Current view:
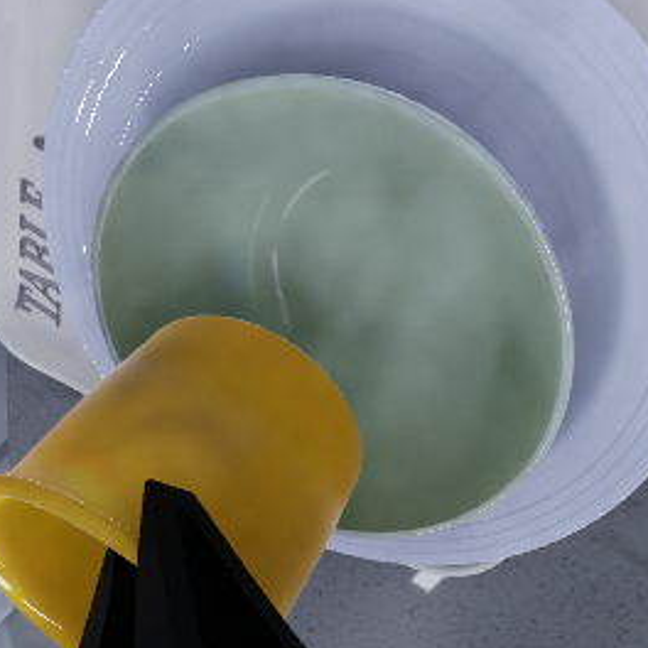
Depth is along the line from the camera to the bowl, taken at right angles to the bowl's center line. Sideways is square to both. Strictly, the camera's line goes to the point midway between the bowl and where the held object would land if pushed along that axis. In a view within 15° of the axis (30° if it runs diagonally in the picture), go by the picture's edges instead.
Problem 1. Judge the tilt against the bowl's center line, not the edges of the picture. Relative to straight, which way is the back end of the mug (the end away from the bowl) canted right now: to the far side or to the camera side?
Far side
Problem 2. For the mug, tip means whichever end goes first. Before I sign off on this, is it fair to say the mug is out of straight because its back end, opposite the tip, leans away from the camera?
Yes
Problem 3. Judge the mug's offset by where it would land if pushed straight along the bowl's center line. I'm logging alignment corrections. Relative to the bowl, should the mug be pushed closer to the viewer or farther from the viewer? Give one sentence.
It should be pushed closer to the viewer.
